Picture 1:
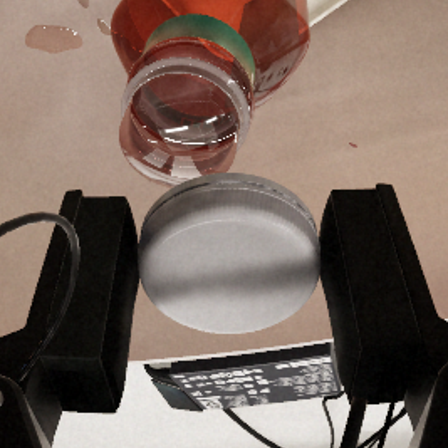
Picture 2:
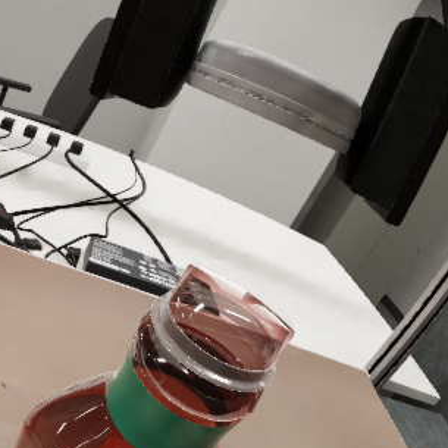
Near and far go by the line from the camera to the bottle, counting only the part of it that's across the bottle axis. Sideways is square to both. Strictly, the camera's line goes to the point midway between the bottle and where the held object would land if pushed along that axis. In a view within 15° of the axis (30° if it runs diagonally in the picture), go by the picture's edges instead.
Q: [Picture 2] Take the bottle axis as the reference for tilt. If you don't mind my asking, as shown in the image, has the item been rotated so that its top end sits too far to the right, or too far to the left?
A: Its top end sits 5.1° too far to the left.
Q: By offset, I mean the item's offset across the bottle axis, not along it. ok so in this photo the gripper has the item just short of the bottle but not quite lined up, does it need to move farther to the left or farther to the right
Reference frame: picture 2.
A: farther to the right
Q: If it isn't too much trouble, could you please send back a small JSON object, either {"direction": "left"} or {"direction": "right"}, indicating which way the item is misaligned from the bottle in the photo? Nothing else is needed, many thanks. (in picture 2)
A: {"direction": "left"}
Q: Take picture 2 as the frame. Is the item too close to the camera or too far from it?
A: Too close
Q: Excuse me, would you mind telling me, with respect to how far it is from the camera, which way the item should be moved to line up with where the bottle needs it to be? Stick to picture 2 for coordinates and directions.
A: Farther from the camera
